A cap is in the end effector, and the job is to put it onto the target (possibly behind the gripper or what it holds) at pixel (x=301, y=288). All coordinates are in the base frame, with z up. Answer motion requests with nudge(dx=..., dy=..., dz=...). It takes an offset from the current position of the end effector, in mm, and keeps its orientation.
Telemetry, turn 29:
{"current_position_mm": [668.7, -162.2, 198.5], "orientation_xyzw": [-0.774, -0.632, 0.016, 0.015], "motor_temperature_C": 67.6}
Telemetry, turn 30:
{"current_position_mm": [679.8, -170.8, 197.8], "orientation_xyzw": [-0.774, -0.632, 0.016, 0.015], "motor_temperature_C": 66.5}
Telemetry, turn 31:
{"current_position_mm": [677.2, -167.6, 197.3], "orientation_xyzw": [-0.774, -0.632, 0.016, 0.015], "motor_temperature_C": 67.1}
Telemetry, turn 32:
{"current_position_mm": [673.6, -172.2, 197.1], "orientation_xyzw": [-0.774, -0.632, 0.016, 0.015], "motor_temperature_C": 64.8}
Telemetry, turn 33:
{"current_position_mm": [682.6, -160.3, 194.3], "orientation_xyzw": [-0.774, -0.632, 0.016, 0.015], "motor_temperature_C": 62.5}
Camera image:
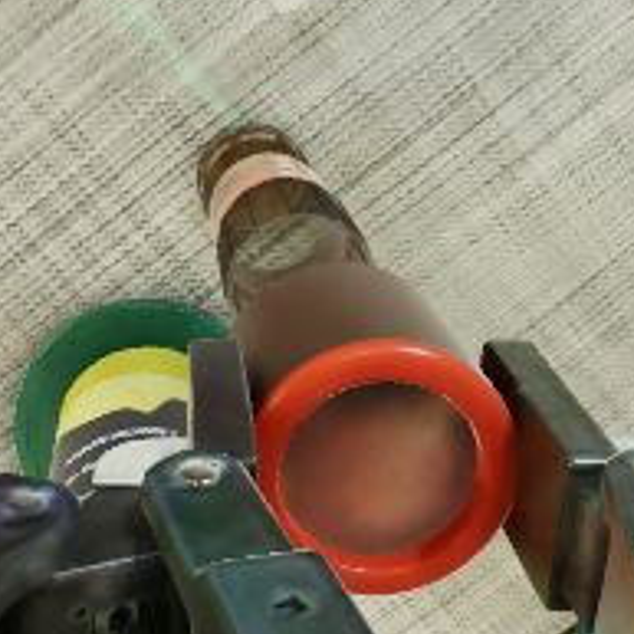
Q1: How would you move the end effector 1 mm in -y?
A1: nudge(dx=0.0, dy=-1.0, dz=0.0)
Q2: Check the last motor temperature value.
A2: 62.5 C
